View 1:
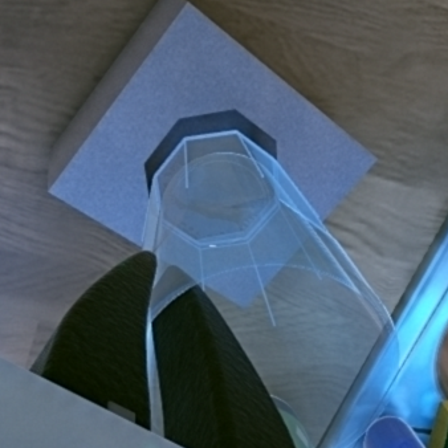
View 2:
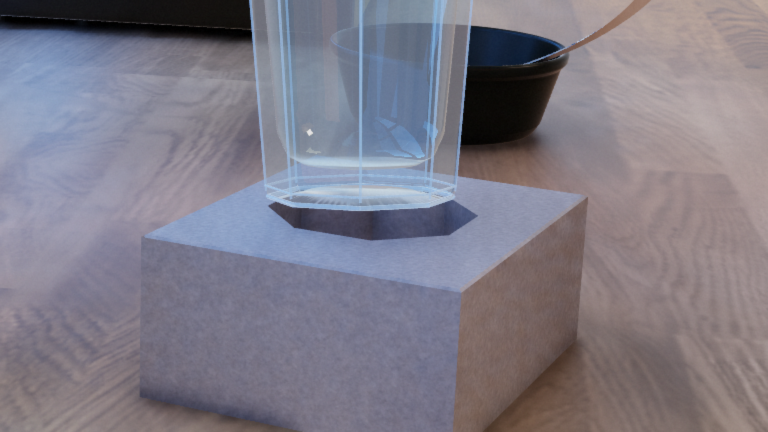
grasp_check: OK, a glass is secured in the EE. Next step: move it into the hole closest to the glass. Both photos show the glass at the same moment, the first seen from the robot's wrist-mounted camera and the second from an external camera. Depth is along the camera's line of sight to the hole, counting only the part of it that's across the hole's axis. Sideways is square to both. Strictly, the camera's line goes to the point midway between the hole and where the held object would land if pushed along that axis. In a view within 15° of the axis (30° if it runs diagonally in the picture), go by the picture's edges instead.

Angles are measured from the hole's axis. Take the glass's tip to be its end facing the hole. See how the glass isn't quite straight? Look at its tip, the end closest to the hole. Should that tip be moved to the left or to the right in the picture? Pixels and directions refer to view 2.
Left
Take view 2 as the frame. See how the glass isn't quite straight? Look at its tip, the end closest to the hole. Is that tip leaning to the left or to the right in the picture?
Right
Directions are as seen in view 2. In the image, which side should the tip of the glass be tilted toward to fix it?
Left
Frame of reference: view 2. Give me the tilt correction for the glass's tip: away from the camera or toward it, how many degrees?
Away from the camera, 7.4°
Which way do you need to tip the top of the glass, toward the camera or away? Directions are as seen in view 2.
toward
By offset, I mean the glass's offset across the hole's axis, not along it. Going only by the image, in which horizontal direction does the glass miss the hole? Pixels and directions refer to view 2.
Leftward
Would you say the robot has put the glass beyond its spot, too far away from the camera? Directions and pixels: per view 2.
No
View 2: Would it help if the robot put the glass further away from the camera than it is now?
Yes
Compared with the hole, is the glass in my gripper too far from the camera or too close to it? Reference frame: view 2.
It's too close to the camera.
